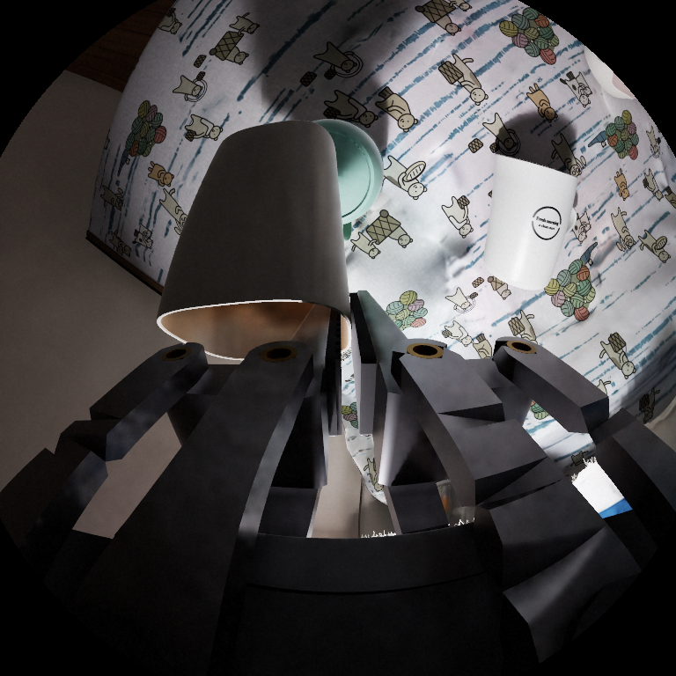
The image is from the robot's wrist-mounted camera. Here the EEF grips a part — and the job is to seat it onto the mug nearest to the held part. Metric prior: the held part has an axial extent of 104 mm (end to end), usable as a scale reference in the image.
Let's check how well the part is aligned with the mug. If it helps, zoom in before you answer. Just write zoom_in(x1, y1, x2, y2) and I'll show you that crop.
zoom_in(0, 10, 410, 420)
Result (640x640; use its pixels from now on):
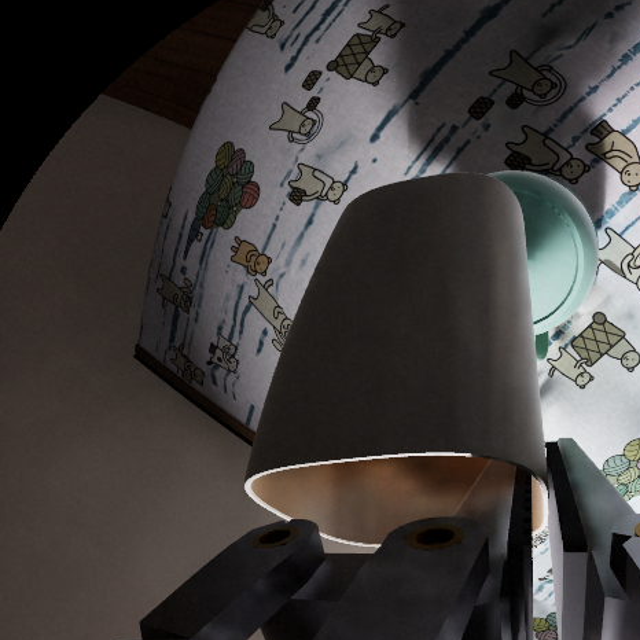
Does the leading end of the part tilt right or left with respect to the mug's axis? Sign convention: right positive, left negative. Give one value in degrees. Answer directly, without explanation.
-7
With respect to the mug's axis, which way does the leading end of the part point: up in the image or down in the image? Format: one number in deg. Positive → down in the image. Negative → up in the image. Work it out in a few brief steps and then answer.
Leading end at (436, 247)
50 mm back along its center line: (422, 344)
If it were straight, that would be at (382, 269)
The difference has a component of 84.2 px down in the image
At about 3.29 px/mm, that's 84.2 / 3.29 = 25.6 mm
Its back end leans asin(25.6 / 50) = 31° that way, so its leading end points up in the image
=> -31
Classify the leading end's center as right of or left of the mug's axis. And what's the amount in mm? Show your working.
Leading end at (436, 247), mug at (506, 259)
Gap along the axis ≈ 22.1 mm
Pushed straight on, it lands at (452, 242)
Its miss has a component of 53.5 px left
Scale that way ≈ 2.34 px/mm
Offset = 53.5 / 2.34 = 22.9 mm
=> left, 22.9 mm
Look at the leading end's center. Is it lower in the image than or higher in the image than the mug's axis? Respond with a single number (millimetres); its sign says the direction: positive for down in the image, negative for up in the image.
-8.7
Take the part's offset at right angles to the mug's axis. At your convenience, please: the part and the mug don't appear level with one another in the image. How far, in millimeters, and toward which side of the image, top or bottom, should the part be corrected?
Toward the bottom, 8.7 mm
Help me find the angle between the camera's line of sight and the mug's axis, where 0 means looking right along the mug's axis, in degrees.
11°
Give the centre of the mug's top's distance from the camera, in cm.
18.3 cm
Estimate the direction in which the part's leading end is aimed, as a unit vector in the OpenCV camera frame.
[-0.04, -0.96, 0.29]
